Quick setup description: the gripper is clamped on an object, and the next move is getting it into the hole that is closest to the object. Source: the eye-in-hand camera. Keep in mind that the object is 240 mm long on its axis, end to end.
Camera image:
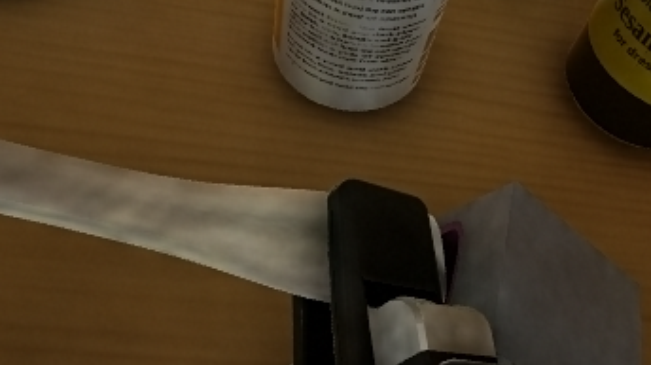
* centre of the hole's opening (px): [439, 273]
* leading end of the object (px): [434, 263]
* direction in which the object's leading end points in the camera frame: [0.78, 0.26, 0.56]
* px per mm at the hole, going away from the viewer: 2.4
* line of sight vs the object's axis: 51.0°
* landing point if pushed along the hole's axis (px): [452, 276]
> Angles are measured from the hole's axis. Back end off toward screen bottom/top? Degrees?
Toward screen bottom, 20.7°
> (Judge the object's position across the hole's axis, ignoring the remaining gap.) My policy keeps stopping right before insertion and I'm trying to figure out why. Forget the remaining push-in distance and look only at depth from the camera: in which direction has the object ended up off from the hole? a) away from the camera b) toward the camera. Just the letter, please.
b
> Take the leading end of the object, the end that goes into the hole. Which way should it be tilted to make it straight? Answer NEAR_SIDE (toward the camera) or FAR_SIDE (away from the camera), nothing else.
NEAR_SIDE
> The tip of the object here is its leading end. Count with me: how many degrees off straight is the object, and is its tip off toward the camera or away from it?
11.0 degrees, away from the camera.
